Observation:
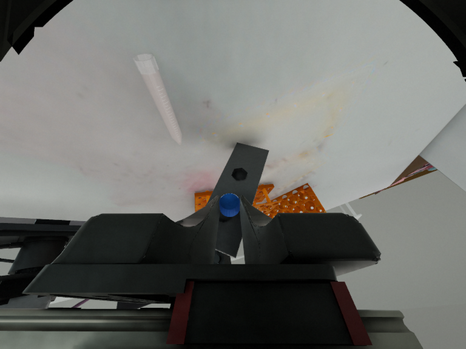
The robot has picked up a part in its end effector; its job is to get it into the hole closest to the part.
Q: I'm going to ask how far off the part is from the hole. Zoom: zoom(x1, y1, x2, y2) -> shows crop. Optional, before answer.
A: zoom(180, 160, 280, 260)
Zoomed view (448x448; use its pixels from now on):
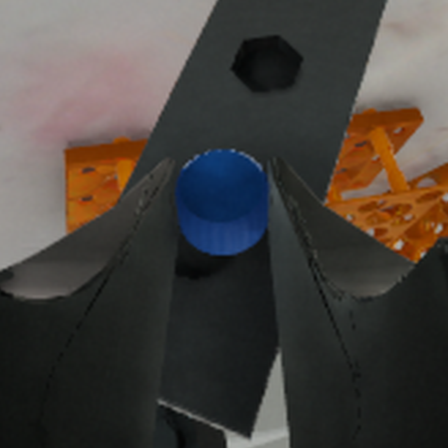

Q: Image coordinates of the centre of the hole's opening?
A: (196, 234)

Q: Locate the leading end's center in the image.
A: (223, 212)

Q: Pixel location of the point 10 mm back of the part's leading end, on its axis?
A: (221, 190)

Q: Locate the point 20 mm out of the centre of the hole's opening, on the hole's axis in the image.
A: (190, 208)

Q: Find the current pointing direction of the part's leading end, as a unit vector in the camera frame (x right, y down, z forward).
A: [0.03, 0.67, 0.74]

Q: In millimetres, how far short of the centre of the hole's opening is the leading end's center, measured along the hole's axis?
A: 24.3 mm

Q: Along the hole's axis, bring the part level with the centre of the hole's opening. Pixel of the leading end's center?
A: (227, 244)

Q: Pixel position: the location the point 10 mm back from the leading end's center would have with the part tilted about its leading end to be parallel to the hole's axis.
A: (222, 197)

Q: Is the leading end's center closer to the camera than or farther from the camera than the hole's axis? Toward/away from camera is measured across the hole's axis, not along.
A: closer
